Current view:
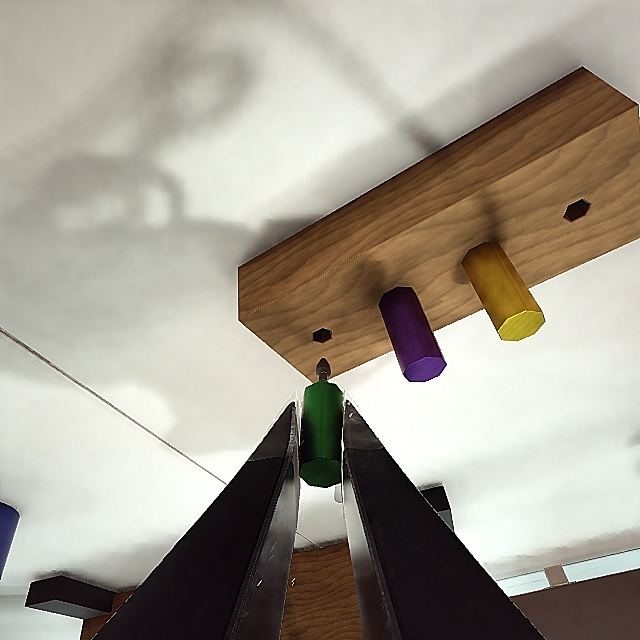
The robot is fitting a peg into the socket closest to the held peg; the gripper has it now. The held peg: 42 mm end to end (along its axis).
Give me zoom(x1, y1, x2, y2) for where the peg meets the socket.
zoom(250, 320, 420, 490)
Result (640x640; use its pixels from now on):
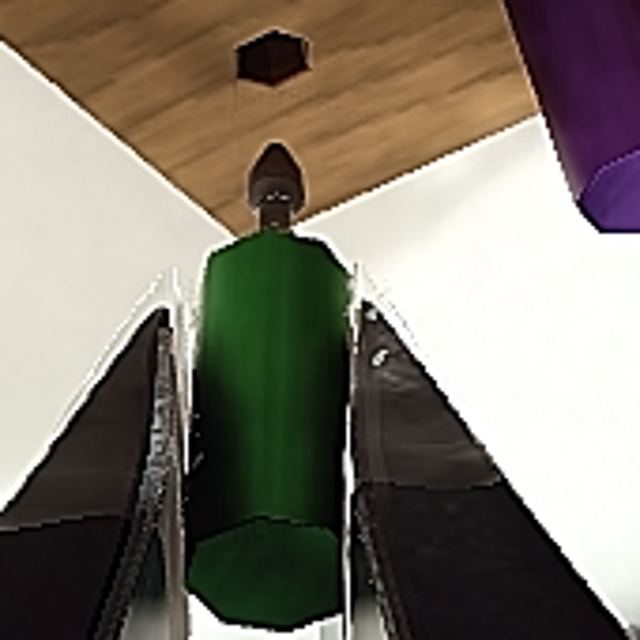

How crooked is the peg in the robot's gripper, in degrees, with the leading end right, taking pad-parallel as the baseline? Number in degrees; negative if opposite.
0

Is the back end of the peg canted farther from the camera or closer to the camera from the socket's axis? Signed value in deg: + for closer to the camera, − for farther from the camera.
14

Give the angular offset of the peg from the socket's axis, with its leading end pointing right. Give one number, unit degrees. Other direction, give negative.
6

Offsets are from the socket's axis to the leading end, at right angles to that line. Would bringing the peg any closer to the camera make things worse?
No
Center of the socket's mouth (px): (273, 61)
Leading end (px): (276, 149)
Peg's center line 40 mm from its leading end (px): (273, 552)
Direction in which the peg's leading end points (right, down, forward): [0.01, -0.56, 0.83]
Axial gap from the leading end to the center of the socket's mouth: 6.1 mm
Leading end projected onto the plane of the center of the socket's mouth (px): (266, 92)
